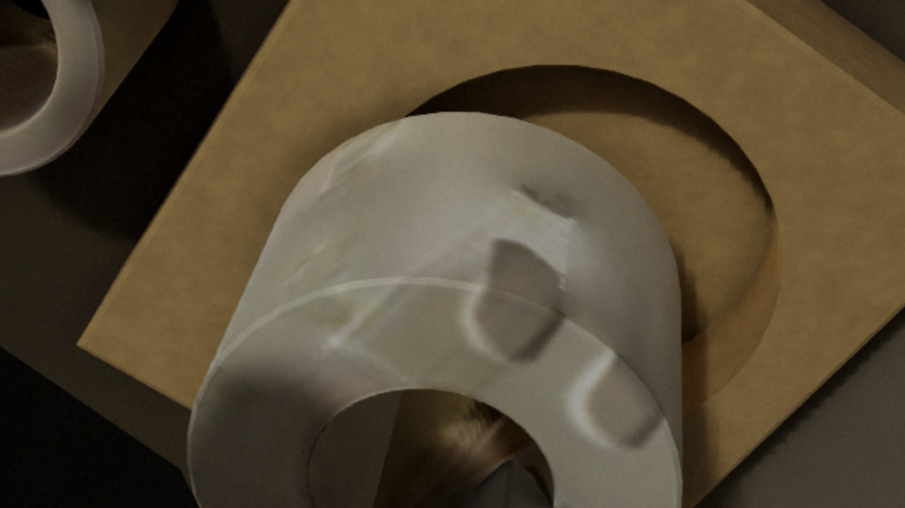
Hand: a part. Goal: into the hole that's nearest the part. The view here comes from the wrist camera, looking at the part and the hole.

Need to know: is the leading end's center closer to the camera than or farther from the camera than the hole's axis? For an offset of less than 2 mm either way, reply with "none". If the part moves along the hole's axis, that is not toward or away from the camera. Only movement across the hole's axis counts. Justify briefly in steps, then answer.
Leading end at (470, 302), hole at (558, 270)
Gap along the axis ≈ 7.1 mm
Pushed straight in, it lands at (475, 276)
Its miss has a component of 18.3 px farther from the camera
Scale that way ≈ 5.78 px/mm
Offset = 18.3 / 5.78 = 3.2 mm
So: Farther
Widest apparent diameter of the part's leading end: 416 px
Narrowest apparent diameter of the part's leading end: 345 px
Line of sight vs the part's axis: 34°
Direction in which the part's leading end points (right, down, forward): [0.10, -0.56, 0.82]
